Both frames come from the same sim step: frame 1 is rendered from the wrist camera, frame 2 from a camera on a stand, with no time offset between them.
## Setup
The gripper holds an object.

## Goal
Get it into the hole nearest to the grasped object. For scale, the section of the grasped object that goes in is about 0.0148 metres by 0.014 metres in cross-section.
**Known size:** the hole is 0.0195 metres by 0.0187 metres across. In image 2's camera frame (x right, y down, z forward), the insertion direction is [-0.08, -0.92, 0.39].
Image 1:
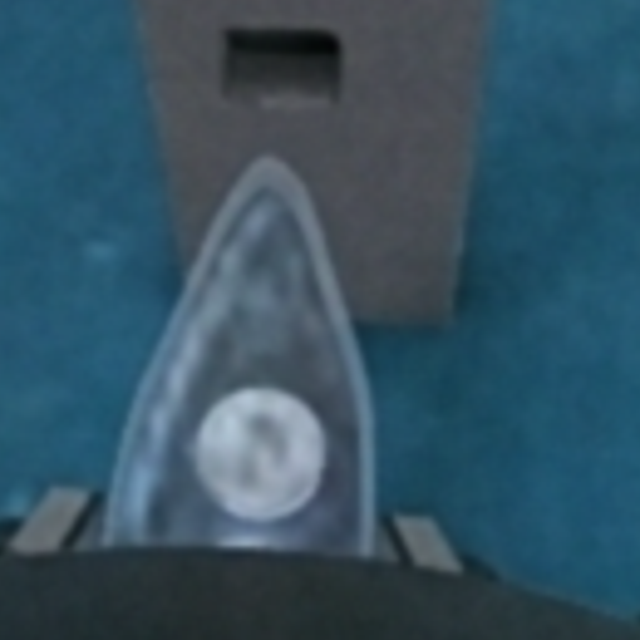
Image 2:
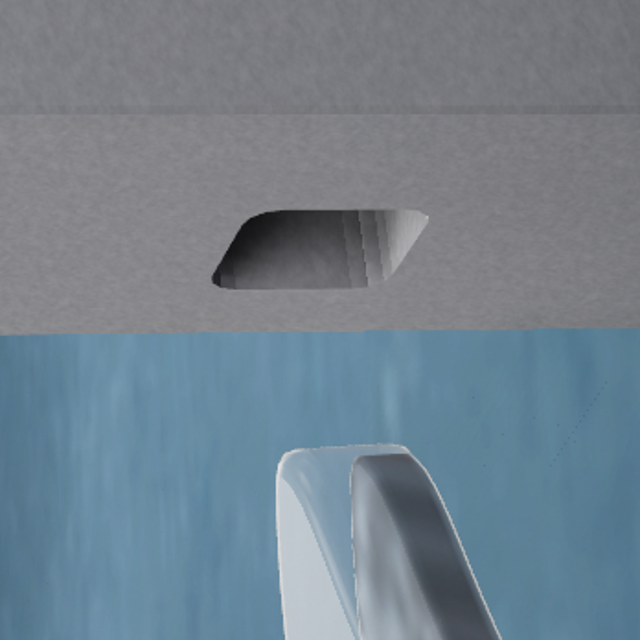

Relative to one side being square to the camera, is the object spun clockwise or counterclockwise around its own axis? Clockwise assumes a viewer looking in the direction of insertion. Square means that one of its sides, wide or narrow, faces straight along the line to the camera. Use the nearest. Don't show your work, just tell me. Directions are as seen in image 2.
clockwise

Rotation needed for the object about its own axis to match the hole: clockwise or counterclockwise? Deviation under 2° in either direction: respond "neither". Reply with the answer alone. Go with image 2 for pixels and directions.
counterclockwise

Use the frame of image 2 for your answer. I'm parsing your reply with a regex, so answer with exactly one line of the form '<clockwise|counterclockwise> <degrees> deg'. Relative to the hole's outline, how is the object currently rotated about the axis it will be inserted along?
clockwise 6 deg

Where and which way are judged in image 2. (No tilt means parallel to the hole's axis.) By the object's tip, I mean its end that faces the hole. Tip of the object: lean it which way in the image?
Right
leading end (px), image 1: [268, 173]
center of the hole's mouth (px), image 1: [279, 68]
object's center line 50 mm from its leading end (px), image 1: [240, 503]
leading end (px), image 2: [340, 444]
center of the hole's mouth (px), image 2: [318, 250]
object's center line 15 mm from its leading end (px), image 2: [372, 590]
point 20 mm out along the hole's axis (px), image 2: [342, 440]
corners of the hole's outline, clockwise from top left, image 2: [250, 210], [436, 209], [383, 288], [203, 289]
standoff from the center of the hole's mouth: 20.4 mm
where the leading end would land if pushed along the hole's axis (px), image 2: [315, 250]
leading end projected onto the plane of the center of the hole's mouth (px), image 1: [279, 67]
